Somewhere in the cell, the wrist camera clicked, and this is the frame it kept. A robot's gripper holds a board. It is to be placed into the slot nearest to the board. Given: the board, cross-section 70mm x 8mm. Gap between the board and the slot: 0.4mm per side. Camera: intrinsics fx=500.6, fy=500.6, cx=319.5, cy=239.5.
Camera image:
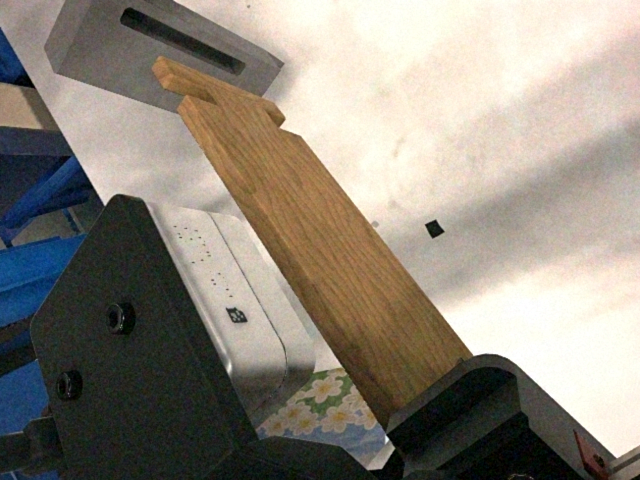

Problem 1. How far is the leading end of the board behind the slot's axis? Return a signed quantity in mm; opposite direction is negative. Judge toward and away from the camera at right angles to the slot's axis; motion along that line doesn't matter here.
-2

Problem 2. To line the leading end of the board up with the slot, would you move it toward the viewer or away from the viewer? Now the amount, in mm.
2 mm away

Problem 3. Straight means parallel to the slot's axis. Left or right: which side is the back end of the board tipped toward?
Right

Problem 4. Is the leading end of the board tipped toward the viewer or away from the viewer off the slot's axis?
Toward

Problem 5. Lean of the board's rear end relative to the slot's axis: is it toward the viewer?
No

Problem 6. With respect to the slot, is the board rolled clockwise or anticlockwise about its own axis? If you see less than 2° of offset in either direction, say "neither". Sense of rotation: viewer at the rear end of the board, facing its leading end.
neither

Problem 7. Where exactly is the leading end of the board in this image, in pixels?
[218, 87]

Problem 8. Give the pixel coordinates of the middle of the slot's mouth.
[189, 45]

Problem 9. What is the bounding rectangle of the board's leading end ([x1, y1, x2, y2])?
[148, 52, 274, 114]

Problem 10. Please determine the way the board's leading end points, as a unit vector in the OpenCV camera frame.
[-0.53, -0.74, 0.42]

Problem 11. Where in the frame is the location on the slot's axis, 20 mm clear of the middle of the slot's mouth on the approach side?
[204, 68]

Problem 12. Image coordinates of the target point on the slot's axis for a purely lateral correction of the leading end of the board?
[219, 90]

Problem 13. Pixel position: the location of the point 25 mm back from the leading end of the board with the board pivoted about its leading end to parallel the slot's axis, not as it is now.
[241, 121]

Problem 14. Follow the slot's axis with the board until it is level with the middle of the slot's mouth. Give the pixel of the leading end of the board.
[189, 42]
